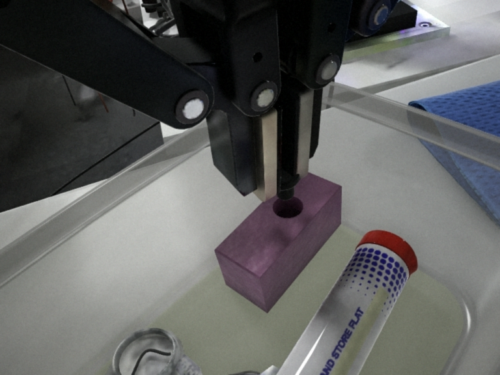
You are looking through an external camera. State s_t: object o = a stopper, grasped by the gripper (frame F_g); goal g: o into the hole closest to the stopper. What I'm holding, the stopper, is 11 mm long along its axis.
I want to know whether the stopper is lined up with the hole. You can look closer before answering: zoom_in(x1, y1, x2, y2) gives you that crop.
zoom_in(230, 160, 340, 270)
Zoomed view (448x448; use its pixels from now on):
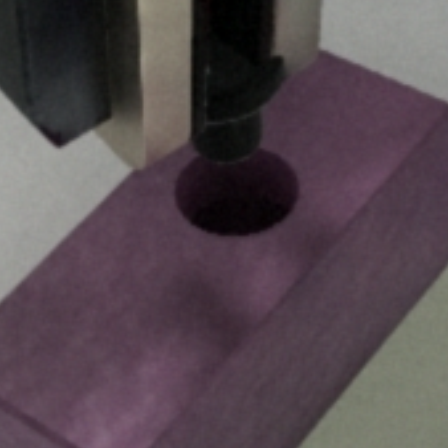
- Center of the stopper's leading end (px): (227, 140)
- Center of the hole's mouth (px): (236, 189)
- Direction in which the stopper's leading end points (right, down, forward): [0.16, 0.67, 0.73]
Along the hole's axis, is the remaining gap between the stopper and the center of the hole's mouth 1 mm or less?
No
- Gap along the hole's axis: 10 mm
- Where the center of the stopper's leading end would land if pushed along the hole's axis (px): (236, 219)
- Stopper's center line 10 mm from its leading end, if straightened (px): (217, 52)
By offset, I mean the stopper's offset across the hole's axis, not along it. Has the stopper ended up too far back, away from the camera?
No
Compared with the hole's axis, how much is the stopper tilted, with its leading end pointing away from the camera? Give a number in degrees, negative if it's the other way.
+3.3
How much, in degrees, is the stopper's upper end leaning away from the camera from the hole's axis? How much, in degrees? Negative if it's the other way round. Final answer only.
-3.3
